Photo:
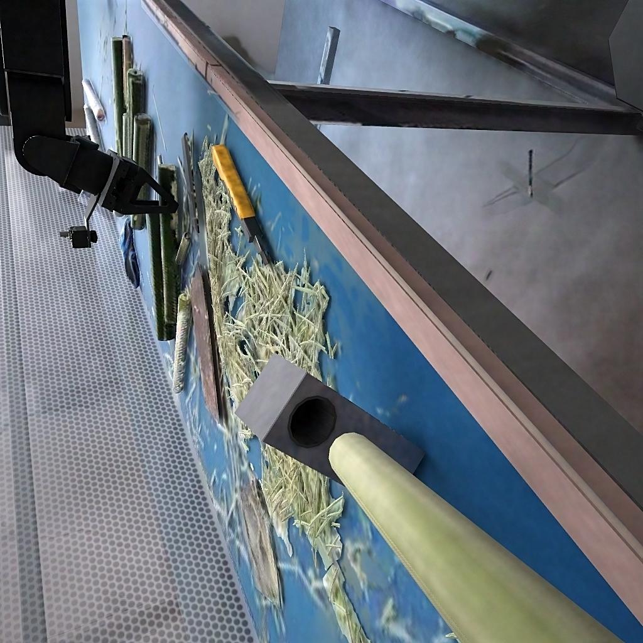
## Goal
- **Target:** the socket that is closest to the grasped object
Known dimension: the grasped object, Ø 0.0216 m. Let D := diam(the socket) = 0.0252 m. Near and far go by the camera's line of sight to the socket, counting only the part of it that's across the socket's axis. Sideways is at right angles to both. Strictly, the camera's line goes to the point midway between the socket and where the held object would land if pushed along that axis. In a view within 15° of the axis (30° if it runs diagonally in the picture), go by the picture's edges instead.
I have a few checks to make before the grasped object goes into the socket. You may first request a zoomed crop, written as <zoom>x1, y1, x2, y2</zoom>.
<zoom>260, 320, 550, 610</zoom>
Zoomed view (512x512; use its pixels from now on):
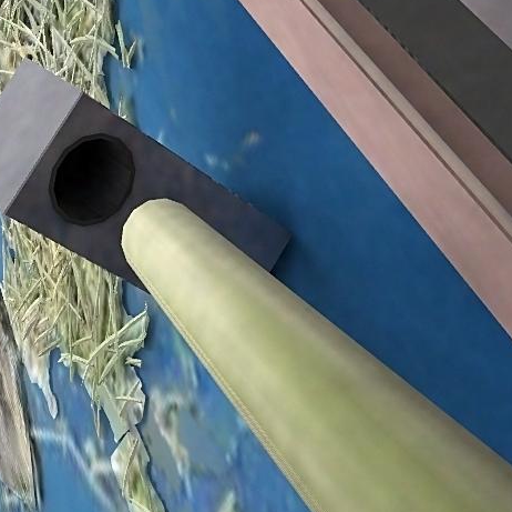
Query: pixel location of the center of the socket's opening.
(93, 180)
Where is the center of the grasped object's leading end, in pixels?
(160, 238)
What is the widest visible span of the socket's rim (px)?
88
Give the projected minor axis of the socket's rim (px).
70
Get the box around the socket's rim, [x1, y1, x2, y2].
[54, 138, 130, 220]
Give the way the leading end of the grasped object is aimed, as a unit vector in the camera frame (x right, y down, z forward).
[-0.17, 0.02, 0.99]
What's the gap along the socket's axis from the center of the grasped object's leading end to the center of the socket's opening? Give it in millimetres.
29.4 mm
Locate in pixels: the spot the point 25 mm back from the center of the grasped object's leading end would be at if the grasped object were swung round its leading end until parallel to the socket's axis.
(213, 280)
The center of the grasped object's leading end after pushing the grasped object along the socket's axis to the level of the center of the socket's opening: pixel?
(109, 198)
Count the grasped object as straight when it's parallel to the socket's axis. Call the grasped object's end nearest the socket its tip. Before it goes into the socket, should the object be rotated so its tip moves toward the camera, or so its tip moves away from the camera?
It should be rotated so its tip moves toward the camera.
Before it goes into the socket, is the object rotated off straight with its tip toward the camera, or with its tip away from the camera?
It's rotated with its tip away from the camera.
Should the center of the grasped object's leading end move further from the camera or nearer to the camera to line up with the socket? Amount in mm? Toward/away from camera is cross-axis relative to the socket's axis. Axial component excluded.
8.5 mm nearer
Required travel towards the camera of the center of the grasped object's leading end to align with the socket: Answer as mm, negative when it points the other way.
8.5
